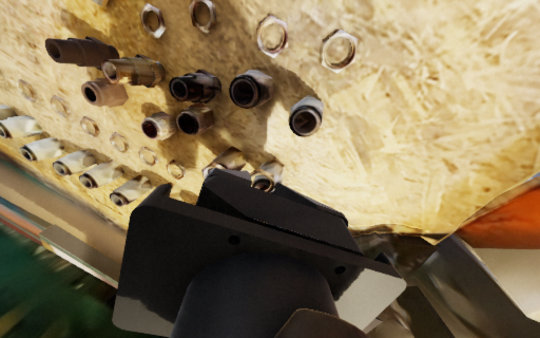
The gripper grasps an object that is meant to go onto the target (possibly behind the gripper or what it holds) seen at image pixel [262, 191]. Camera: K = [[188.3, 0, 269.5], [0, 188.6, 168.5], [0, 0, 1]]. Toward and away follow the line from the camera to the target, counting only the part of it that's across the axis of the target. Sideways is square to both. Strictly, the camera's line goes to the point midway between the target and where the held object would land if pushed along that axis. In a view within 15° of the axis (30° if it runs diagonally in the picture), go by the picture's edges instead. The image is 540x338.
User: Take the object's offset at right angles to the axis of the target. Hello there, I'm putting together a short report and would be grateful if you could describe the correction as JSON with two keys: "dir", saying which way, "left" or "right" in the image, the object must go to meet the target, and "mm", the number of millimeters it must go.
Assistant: {"dir": "right", "mm": 6}
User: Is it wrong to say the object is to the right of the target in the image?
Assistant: Yes
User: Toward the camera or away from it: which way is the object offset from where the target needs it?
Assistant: Toward
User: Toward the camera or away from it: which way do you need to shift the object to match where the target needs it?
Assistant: Away
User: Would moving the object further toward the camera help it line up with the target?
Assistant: No
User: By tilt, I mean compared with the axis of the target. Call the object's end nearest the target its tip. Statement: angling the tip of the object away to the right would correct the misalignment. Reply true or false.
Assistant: true
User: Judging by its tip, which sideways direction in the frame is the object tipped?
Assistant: Left
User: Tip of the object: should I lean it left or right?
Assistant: Right.
